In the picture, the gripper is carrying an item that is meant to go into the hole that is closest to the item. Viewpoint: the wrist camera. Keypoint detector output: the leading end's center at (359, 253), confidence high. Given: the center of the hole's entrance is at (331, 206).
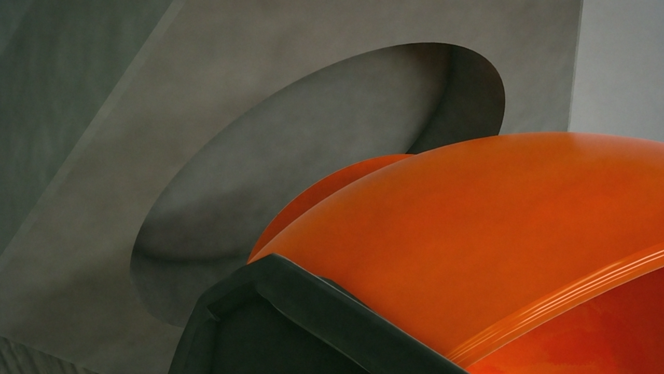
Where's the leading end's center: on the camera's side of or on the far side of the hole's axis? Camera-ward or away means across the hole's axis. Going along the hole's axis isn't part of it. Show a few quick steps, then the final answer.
Leading end at (359, 253), hole at (331, 206)
Gap along the axis ≈ 14.8 mm
Pushed straight in, it lands at (323, 196)
Its miss has a component of 13.8 px towards the camera
Scale that way ≈ 2.28 px/mm
Offset = 13.8 / 2.28 = 6.1 mm
Final answer: camera's side

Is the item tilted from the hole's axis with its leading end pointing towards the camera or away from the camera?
away
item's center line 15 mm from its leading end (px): (396, 310)
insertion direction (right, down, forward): [-0.48, -0.73, 0.48]
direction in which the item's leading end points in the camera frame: [-0.41, -0.62, 0.67]
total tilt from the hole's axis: 13 degrees
